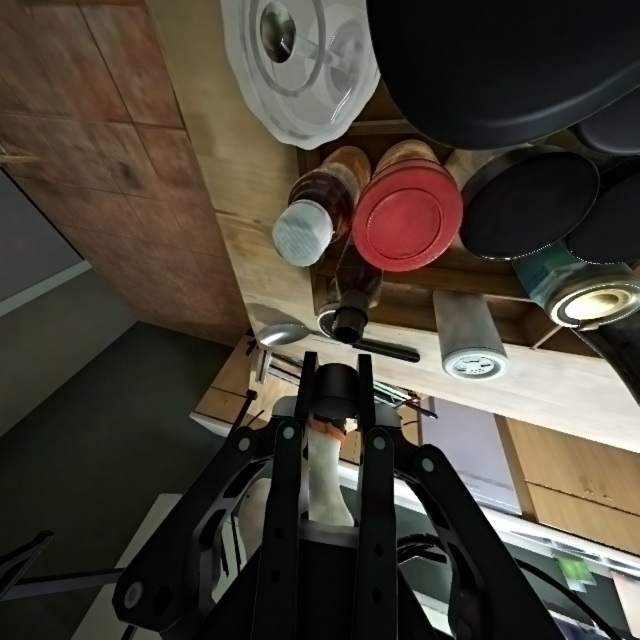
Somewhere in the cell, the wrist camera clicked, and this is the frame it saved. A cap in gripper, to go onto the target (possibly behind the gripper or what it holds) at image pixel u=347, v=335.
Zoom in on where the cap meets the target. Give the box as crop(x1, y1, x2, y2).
crop(280, 310, 400, 430)
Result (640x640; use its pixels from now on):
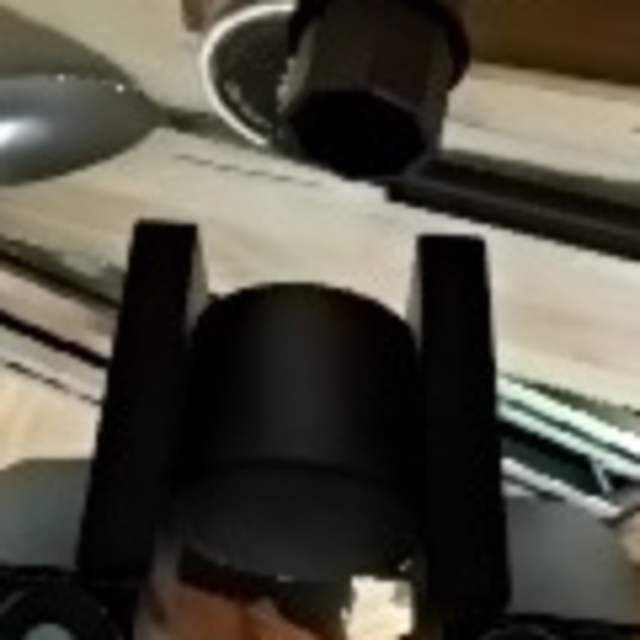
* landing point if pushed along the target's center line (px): (356, 132)
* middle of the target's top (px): (357, 134)
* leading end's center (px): (304, 350)

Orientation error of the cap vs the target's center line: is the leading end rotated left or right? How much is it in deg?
left, 8.9°

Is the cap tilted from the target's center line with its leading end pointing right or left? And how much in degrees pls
left, 8.9°
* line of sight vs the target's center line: 51.9°
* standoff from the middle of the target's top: 32 mm

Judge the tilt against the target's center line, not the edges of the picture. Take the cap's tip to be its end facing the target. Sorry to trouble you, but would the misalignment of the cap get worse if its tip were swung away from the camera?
Yes
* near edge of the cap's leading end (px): (318, 283)
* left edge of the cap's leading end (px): (189, 334)
